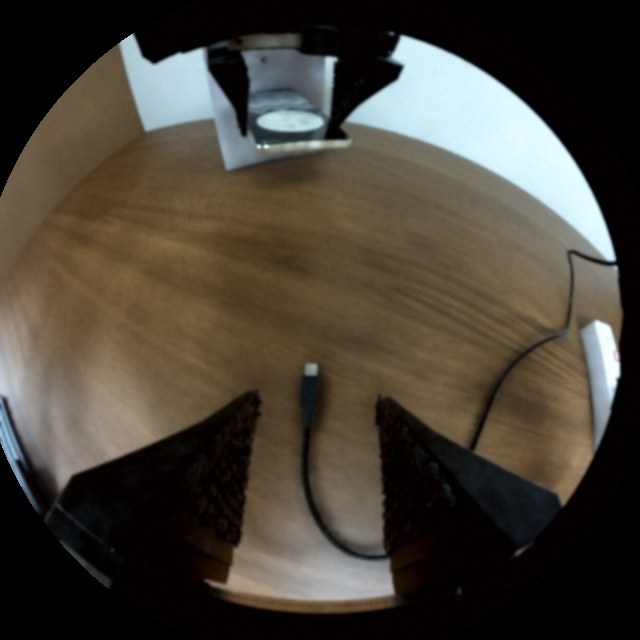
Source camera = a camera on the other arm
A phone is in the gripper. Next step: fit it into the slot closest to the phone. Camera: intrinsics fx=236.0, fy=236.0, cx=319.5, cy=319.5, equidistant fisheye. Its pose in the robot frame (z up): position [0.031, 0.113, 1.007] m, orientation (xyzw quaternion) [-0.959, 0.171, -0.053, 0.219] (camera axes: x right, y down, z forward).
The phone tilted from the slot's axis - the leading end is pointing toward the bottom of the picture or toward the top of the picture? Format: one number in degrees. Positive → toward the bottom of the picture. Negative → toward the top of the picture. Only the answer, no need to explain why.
-6
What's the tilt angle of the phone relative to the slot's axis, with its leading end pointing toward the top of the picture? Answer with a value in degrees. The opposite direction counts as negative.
+6
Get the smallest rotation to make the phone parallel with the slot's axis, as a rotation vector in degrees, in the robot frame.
[-6, 0, 0]
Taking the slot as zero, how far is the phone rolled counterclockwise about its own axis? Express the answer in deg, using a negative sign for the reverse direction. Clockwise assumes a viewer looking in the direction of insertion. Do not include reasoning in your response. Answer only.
-3
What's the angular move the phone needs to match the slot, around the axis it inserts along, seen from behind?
3 degrees counterclockwise
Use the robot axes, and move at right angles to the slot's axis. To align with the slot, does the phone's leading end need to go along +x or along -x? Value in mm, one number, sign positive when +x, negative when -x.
+1.6
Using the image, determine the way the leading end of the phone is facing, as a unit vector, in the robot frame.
[0.01, 0.99, 0.11]
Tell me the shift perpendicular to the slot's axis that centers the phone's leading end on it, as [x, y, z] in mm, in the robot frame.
[1.6, 0.0, -0.3]
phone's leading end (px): x=265, y=94
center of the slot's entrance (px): x=266, y=94
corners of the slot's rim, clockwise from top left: x=235, y=96, x=296, y=87, x=296, y=93, x=236, y=102
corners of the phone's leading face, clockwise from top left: x=238, y=94, x=292, y=89, x=291, y=94, x=238, y=100
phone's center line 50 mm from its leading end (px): x=273, y=103
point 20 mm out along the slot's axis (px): x=269, y=95
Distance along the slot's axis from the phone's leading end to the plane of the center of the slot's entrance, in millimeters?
Can't tell exactly from nearly end-on: probably 0 to 4 mm. A look from the side would settle it.
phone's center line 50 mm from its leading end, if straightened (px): x=273, y=99
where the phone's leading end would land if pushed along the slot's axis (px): x=265, y=94
